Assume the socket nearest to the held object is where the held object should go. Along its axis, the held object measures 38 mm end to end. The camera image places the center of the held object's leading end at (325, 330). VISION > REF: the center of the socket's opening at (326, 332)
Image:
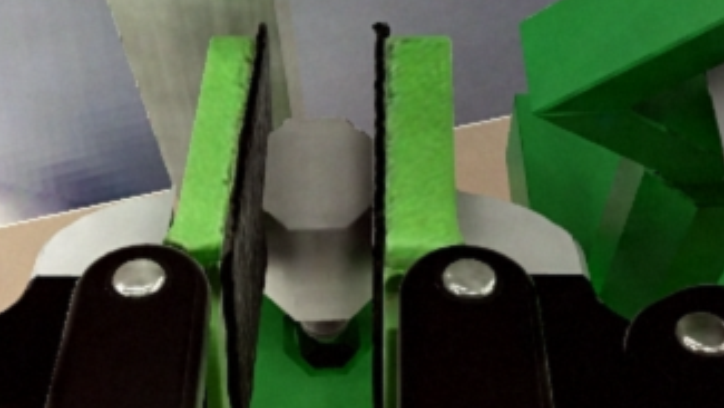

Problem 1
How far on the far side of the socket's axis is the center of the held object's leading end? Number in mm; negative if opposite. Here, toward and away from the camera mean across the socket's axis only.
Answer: 0.1
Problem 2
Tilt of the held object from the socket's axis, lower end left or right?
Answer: Left
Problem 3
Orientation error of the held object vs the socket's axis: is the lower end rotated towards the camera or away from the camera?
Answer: Towards
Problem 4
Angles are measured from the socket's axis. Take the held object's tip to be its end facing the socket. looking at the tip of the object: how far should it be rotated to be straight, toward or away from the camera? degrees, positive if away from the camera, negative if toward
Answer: +9°
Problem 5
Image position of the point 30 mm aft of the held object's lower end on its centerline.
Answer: (318, 208)
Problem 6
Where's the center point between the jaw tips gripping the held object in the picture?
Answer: (319, 121)
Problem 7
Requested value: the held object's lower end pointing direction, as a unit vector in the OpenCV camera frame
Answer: [0.04, 0.67, 0.74]
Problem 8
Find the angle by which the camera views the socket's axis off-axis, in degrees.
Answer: 19°
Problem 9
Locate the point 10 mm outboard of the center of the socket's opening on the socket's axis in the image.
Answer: (322, 307)
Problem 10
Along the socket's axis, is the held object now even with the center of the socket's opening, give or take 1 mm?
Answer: Yes
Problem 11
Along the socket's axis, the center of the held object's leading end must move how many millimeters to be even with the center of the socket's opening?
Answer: 0.8 mm
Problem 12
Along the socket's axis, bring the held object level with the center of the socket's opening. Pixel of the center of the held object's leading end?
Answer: (325, 332)
